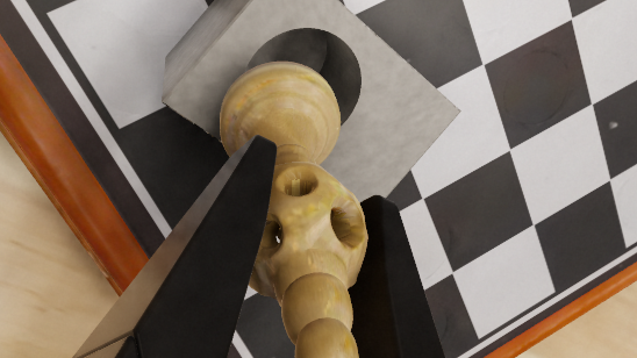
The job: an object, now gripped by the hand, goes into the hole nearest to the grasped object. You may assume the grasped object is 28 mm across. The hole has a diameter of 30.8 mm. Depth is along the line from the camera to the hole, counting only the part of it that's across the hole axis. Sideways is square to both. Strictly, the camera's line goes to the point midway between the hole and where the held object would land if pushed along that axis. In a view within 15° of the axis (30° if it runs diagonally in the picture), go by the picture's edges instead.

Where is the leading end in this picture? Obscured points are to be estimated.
(279, 111)
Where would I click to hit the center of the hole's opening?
(303, 87)
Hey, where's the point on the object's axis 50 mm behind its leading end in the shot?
(303, 268)
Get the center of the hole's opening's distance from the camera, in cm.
12.5 cm
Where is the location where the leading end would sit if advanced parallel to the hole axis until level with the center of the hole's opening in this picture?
(277, 106)
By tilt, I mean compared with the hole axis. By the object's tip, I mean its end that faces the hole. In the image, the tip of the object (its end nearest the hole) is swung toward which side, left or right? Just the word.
right
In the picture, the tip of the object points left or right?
right
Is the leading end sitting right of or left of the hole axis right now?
left
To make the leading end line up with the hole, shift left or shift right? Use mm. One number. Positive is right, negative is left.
+8.0
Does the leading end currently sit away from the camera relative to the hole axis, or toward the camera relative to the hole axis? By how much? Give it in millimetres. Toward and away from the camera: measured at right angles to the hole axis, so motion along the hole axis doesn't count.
away, 1.0 mm
